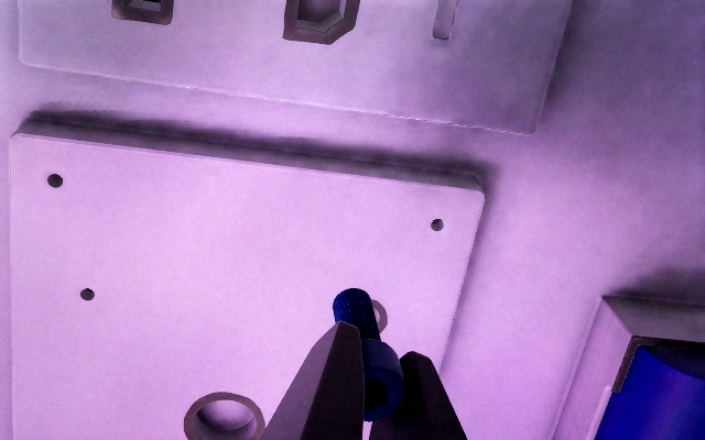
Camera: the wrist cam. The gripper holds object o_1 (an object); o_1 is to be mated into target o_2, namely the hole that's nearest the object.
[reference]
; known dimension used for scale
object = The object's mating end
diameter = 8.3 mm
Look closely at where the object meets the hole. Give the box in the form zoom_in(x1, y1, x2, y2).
zoom_in(140, 30, 490, 380)
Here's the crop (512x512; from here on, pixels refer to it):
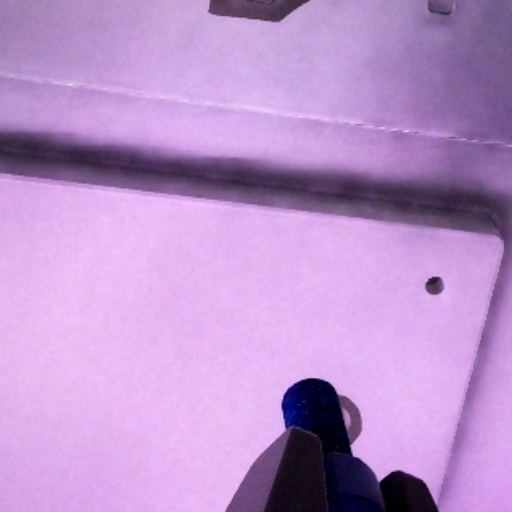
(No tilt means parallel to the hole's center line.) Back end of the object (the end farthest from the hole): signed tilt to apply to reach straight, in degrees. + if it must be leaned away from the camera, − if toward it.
-3°
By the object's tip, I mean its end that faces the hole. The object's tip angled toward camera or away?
toward
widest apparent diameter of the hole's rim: 50 px
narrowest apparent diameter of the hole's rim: 42 px
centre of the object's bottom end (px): [309, 399]
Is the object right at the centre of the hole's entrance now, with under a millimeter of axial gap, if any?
no
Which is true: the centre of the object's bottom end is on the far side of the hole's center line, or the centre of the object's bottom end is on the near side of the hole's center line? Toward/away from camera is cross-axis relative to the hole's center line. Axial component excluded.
near side
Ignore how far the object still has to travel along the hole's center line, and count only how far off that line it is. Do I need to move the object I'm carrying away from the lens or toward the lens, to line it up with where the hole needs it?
I need to move it away from the lens.
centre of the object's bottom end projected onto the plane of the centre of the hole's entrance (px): [290, 305]
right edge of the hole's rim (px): [350, 418]
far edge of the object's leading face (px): [314, 422]
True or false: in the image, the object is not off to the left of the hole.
False
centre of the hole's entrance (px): [326, 423]
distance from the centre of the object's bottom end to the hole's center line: 25 mm
